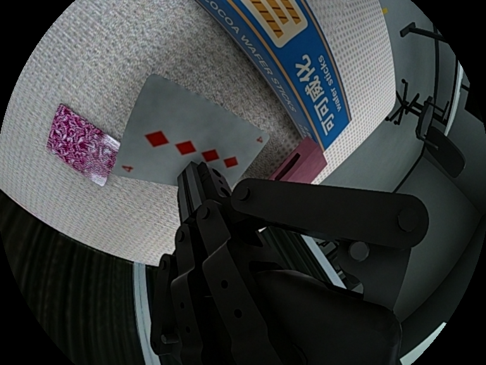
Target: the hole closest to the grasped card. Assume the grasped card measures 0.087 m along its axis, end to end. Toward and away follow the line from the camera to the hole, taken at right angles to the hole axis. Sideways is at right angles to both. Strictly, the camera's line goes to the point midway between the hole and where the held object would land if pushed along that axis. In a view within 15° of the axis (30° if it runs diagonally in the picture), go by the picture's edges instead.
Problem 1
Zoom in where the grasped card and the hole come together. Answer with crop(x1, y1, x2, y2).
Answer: crop(80, 0, 350, 270)
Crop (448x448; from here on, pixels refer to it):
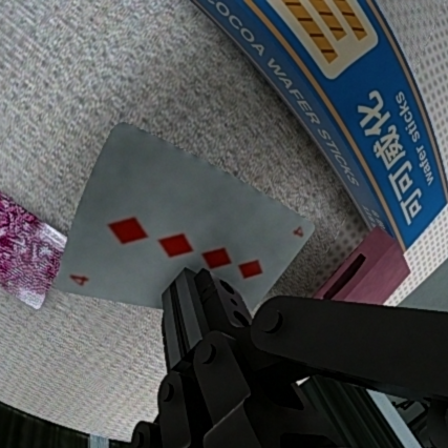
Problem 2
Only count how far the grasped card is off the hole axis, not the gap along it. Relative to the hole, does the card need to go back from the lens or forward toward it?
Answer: Forward toward the lens, 7.7 mm.
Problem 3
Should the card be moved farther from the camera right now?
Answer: No
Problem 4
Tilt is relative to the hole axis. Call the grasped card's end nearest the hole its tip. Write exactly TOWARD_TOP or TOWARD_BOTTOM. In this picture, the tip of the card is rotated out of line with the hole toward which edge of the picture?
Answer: TOWARD_TOP
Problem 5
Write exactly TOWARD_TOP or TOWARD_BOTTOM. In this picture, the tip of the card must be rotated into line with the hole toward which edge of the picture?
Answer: TOWARD_BOTTOM
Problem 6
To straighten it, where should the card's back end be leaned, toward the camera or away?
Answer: It should be leaned toward the camera.
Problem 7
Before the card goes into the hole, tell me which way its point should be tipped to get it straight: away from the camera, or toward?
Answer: Away
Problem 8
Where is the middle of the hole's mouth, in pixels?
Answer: [326, 298]
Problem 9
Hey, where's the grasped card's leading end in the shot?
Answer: [278, 277]
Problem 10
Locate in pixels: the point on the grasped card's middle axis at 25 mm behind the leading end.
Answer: [237, 263]
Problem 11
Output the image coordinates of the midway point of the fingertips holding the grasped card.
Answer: [197, 301]
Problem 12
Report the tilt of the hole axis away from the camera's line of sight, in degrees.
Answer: 26
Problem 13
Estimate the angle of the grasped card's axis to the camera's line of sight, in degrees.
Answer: 43
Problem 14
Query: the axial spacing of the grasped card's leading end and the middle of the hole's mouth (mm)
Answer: 37.5
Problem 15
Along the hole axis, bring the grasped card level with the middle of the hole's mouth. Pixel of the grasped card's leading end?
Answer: [315, 294]
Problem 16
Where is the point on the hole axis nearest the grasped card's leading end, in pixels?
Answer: [292, 281]
